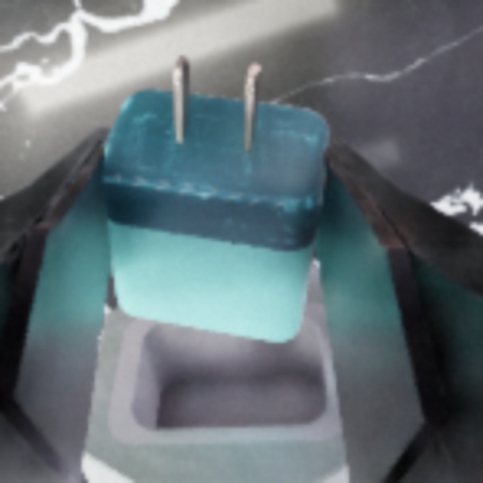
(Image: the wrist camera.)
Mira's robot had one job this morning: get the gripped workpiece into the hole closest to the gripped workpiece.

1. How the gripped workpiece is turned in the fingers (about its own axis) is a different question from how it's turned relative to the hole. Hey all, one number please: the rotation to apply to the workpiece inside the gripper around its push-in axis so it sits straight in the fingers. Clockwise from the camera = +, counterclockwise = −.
-10°
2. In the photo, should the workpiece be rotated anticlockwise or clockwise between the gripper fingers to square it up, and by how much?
It should be rotated 10° anticlockwise between the fingers.
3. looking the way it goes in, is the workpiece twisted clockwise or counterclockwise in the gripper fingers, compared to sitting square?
clockwise
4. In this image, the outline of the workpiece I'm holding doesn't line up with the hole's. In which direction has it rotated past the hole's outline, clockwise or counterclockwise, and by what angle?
Clockwise, 9°.
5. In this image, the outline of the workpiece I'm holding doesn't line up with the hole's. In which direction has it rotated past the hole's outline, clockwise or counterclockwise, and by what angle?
Clockwise, 9°.
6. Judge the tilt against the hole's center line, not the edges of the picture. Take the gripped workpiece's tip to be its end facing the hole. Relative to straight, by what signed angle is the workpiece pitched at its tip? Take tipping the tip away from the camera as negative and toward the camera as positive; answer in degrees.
-8°
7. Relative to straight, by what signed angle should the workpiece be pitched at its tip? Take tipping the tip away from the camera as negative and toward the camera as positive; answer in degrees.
+8°
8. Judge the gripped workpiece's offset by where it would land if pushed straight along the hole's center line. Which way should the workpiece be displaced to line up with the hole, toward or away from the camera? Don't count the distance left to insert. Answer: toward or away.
toward
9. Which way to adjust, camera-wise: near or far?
Near.
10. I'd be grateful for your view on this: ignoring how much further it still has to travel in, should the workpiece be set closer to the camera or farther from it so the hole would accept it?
closer
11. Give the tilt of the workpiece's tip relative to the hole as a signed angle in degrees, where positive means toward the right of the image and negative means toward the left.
-7°
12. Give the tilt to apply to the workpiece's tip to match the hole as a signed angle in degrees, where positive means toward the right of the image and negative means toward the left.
+7°
